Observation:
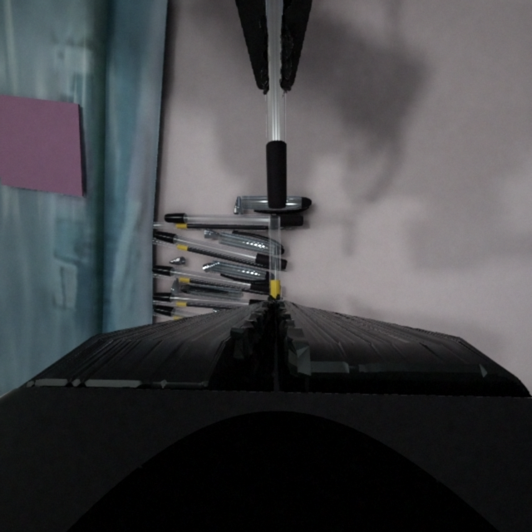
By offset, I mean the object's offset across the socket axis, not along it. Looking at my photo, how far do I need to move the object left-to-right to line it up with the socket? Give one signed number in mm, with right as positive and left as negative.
+1.5 mm
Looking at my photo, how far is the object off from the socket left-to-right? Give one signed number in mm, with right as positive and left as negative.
-1.5 mm
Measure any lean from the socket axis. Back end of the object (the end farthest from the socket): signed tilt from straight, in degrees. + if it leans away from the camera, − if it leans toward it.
-18°
